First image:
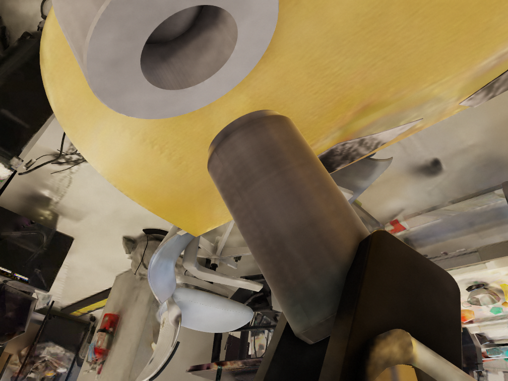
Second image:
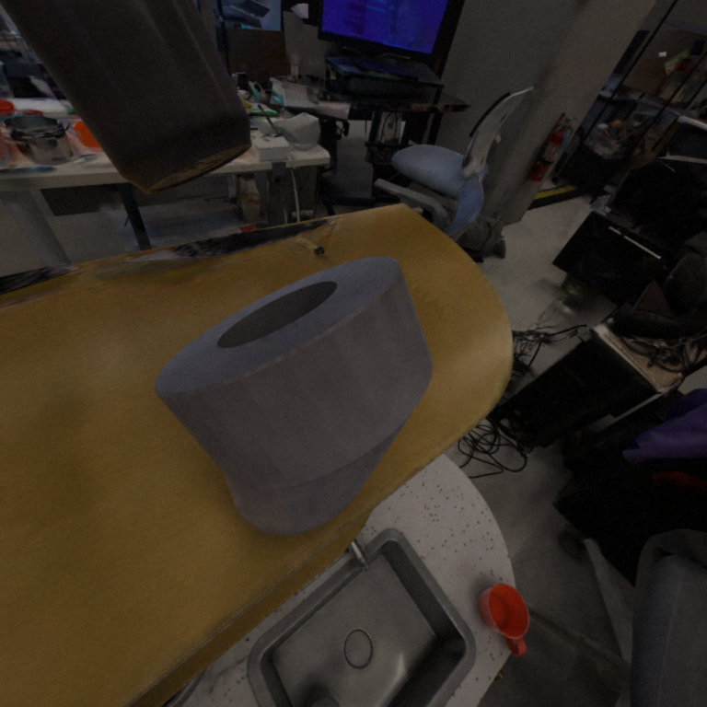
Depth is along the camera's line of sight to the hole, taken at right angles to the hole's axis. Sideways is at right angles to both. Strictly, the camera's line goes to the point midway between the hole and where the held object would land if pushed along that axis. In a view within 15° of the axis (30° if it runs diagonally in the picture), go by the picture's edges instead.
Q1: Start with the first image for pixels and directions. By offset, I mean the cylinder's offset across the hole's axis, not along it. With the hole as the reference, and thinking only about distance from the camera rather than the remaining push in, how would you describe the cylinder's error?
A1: Further from the camera than the target

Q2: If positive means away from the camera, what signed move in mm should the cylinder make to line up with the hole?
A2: -2.2 mm

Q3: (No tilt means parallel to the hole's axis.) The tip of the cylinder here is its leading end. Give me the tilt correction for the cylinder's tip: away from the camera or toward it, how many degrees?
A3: Toward the camera, 5°
